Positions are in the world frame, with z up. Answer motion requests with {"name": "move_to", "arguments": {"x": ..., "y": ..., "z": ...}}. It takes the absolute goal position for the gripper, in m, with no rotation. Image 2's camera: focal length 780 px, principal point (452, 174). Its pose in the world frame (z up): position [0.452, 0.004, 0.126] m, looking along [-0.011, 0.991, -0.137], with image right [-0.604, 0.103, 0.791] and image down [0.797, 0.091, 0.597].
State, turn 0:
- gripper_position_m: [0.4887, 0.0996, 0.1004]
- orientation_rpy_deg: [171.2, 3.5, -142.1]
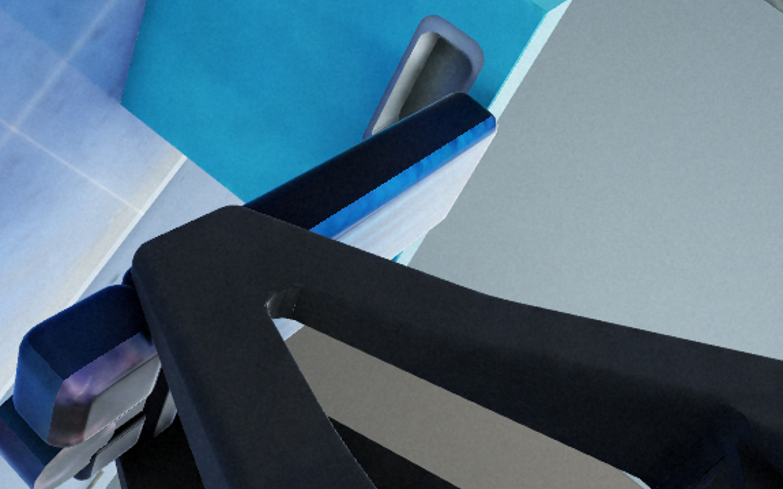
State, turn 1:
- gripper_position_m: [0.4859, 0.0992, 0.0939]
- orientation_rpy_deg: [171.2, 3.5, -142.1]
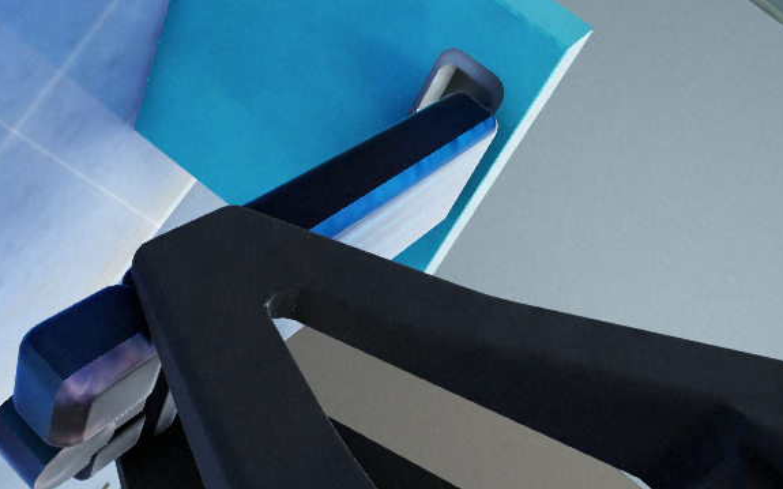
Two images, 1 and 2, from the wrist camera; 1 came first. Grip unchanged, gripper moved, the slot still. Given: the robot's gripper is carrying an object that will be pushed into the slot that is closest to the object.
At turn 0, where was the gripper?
[0.4887, 0.0996, 0.1004]
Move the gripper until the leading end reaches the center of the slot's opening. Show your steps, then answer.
Now at [0.4859, 0.0992, 0.0939]
Move by [-0.0013, 0.0023, -0.0051]
x: 0.4859 - 0.0013 = 0.4846
y: 0.0992 + 0.0023 = 0.1015
z: 0.0939 - 0.0051 = 0.0888
Answer: {"name": "move_to", "arguments": {"x": 0.4846, "y": 0.1015, "z": 0.0888}}
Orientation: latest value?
[171.2, 3.5, -142.1]
